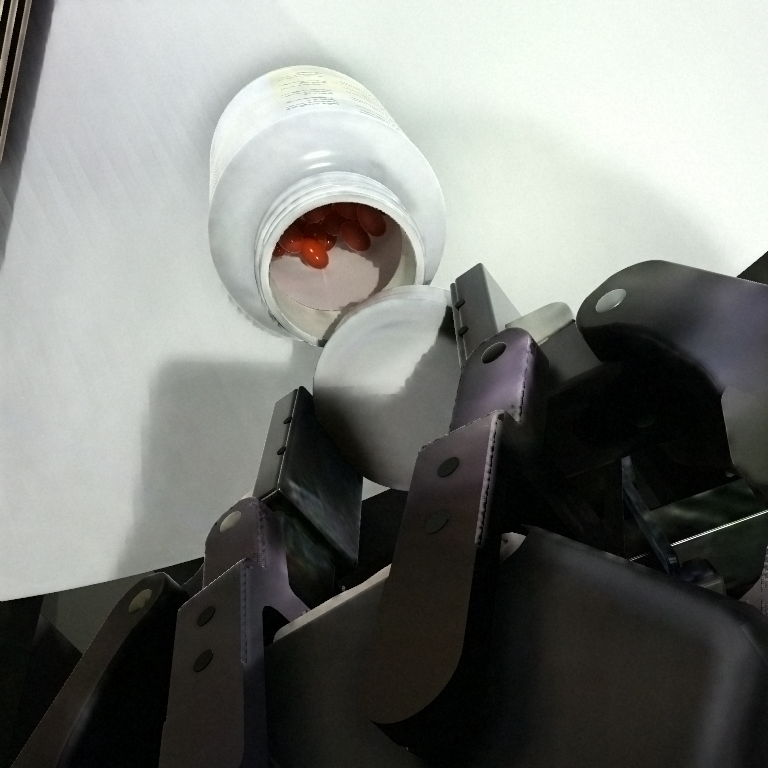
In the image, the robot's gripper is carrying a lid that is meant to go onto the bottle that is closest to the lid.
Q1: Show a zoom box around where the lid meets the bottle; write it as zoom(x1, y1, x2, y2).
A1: zoom(130, 70, 560, 500)
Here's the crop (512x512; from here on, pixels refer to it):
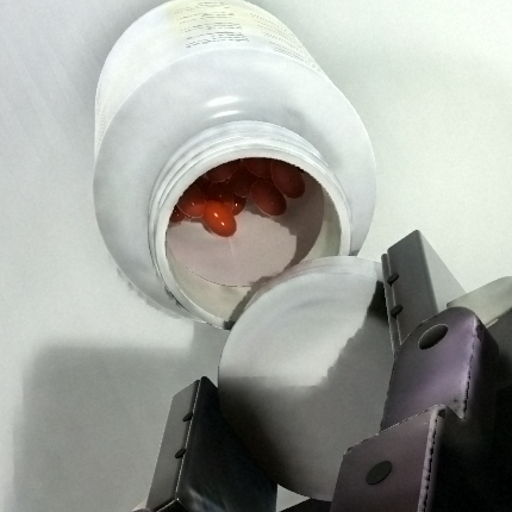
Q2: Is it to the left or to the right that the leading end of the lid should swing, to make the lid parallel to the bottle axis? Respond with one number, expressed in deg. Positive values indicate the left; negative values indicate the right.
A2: 14
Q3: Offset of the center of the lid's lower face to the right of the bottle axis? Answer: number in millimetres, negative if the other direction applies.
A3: 6.6
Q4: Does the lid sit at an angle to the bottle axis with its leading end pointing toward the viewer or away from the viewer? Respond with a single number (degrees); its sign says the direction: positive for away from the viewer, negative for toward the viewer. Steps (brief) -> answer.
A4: Leading end at [343, 370]
10 mm back along its center line: [336, 389]
If it were straight, that would be at [355, 398]
The difference has a component of 13.6 px toward the viewer
At about 5.25 px/mm, that's 13.6 / 5.25 = 2.6 mm
Its back end leans asin(2.6 / 10) = 15° that way, so its leading end points away from the viewer
So: 15
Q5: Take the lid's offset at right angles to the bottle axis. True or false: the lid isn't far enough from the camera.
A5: False
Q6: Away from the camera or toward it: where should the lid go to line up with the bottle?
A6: Toward it
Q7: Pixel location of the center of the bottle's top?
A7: [254, 243]
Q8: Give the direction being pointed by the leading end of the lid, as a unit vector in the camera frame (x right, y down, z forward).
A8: [0.15, -0.31, 0.94]
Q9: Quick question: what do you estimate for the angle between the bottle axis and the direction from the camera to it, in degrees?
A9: 22
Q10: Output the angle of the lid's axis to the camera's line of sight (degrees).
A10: 19
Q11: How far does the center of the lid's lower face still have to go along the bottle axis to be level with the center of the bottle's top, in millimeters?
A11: 18.1 mm
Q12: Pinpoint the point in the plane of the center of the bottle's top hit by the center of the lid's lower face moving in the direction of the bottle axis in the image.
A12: [324, 324]
